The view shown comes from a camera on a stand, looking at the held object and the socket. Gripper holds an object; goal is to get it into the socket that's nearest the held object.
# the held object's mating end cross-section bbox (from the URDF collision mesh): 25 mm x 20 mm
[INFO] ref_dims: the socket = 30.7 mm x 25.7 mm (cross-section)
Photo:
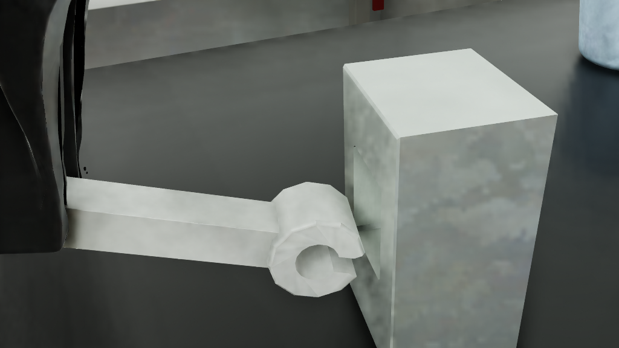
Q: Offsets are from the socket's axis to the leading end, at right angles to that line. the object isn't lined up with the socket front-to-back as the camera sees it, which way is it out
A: forward, toward the camera

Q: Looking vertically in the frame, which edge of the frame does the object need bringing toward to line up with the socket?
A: The top edge

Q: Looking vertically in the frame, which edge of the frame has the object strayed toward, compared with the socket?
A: The bottom edge

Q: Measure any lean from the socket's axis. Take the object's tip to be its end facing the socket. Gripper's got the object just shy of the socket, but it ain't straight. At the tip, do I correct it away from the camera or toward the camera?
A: Toward

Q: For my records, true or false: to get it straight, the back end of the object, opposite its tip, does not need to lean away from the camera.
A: False

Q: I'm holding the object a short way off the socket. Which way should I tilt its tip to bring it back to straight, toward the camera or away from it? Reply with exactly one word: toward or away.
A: toward

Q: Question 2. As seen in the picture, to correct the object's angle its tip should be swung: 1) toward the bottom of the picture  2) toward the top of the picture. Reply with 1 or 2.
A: 2

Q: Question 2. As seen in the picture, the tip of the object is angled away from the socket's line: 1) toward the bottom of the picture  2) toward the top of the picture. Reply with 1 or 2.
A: 1

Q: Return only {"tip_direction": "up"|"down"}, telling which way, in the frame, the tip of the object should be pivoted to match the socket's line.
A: {"tip_direction": "up"}
